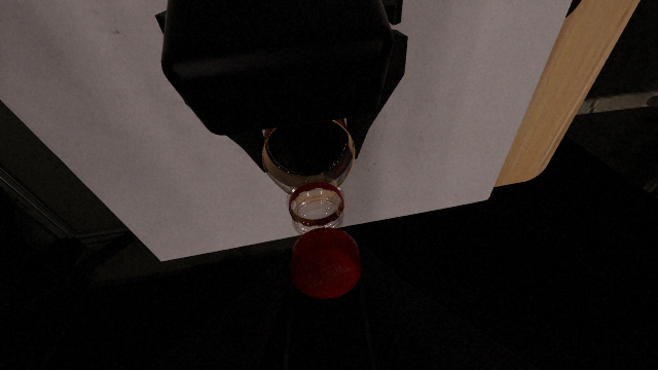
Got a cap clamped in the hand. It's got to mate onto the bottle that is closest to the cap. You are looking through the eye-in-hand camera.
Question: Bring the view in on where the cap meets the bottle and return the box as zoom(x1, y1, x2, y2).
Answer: zoom(260, 140, 410, 290)
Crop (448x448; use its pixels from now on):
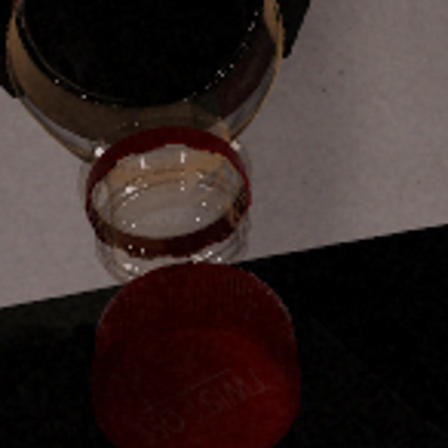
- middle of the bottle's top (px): x=176, y=253
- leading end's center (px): x=194, y=342
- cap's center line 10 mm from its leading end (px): x=196, y=390
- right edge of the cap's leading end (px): x=293, y=331
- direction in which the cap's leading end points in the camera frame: [-0.04, -0.41, 0.91]
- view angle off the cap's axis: 39°
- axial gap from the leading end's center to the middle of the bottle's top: 1.9 cm
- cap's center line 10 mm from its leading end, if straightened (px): x=204, y=402
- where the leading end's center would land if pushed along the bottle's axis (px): x=180, y=245

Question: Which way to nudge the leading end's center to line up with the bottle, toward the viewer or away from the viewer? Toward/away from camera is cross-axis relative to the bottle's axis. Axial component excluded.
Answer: away

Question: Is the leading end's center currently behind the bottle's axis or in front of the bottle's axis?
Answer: in front

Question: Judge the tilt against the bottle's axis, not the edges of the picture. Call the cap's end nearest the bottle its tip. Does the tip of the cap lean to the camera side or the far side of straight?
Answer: It leans to the far side, by 17°.

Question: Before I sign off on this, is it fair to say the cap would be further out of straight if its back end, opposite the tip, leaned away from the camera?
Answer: No

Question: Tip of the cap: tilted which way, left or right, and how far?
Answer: 4° to the right

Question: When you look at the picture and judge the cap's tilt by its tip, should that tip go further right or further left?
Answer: The tip should go further left.
